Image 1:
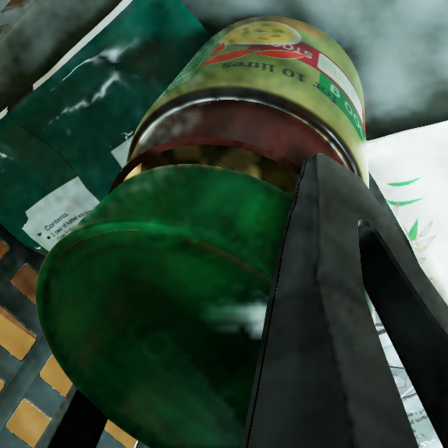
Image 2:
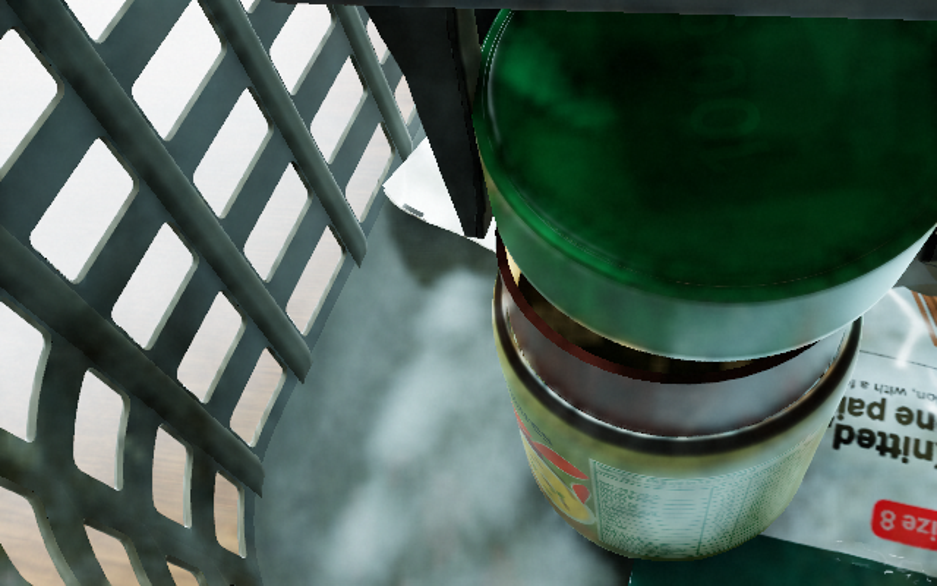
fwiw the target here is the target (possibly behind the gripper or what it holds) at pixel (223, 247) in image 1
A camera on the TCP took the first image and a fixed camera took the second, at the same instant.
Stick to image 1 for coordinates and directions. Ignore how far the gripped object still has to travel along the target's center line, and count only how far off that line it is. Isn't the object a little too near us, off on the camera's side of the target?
No
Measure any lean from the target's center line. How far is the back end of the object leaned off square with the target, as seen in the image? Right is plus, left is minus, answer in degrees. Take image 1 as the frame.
-8°
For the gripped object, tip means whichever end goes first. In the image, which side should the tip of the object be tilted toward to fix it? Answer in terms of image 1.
Left
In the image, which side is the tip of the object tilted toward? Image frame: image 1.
Right
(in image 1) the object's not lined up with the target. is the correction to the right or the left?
to the left
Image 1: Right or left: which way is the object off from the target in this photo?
It's off to the right.
